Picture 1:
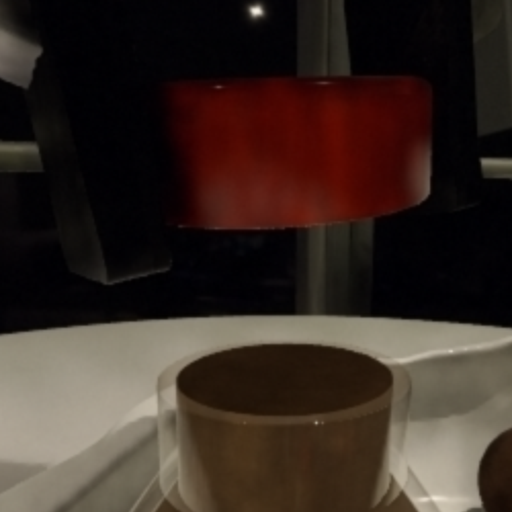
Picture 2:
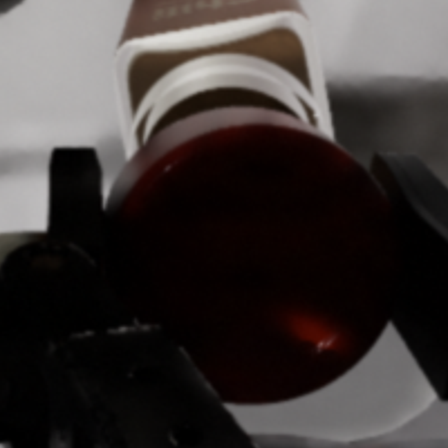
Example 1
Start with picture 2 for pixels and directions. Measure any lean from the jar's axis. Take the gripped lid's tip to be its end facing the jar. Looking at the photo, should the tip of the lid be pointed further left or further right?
It should be pointed further right.
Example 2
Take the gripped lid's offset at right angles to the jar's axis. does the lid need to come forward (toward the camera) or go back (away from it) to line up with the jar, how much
forward, 2.0 mm
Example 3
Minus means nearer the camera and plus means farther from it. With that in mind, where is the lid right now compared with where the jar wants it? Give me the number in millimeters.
+2.0 mm
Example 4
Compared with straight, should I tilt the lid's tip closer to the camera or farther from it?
Closer to the camera.
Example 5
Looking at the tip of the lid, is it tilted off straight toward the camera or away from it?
Away
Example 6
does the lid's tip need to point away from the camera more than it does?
no
